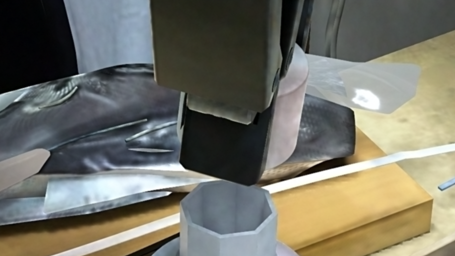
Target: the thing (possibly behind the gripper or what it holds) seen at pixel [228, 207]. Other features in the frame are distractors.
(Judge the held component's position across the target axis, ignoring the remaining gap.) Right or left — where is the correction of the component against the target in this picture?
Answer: Left
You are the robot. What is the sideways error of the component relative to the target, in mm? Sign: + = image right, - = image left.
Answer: +1.6 mm
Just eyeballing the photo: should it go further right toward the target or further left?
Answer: It should go further left.
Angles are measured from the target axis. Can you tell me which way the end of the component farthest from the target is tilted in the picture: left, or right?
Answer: Right
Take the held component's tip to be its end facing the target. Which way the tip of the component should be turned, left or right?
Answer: It should be turned to the right.
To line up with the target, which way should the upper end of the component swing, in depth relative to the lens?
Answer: Away from the lens
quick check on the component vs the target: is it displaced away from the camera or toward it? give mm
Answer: away from the camera, 2.4 mm
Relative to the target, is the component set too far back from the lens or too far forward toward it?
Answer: Too far back from the lens, 2.4 mm.
